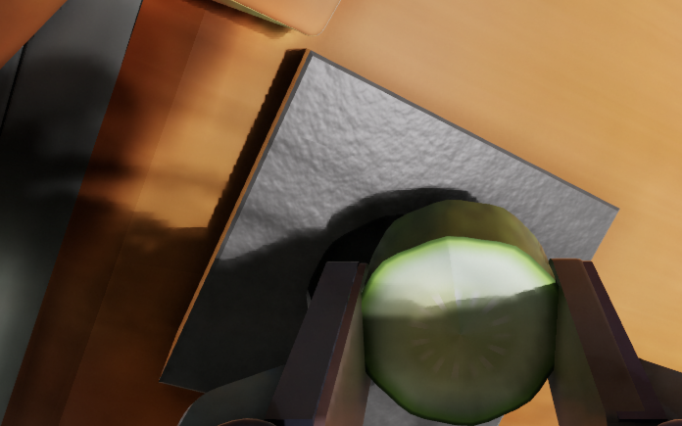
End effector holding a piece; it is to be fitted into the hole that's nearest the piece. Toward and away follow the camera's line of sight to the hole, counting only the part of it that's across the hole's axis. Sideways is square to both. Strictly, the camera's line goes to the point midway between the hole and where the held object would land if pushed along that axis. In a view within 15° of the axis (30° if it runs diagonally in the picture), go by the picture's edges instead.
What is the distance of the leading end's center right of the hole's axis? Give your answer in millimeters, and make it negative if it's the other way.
12.2
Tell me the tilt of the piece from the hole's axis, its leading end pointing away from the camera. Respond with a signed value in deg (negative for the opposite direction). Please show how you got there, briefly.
Leading end at (458, 282)
10 mm back along its center line: (459, 306)
If it were straight, that would be at (474, 305)
The difference has a component of 5.7 px toward the camera
At about 4.59 px/mm, that's 5.7 / 4.59 = 1.2 mm
Its back end leans asin(1.2 / 10) = 7° that way, so its leading end points away from the camera
=> 7
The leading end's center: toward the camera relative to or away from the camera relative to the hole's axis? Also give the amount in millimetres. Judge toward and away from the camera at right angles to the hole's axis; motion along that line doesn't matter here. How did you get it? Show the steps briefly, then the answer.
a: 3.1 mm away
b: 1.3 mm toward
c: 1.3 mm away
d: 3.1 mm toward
Leading end at (458, 282), hole at (400, 297)
Gap along the axis ≈ 11.8 mm
Pushed straight in, it lands at (442, 259)
Its miss has a component of 12.2 px toward the camera
Scale that way ≈ 3.94 px/mm
Offset = 12.2 / 3.94 = 3.1 mm
=> d
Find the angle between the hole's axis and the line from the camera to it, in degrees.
30
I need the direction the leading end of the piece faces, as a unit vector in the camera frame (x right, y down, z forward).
[0.01, -0.28, 0.96]
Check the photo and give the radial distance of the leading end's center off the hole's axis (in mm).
12.6
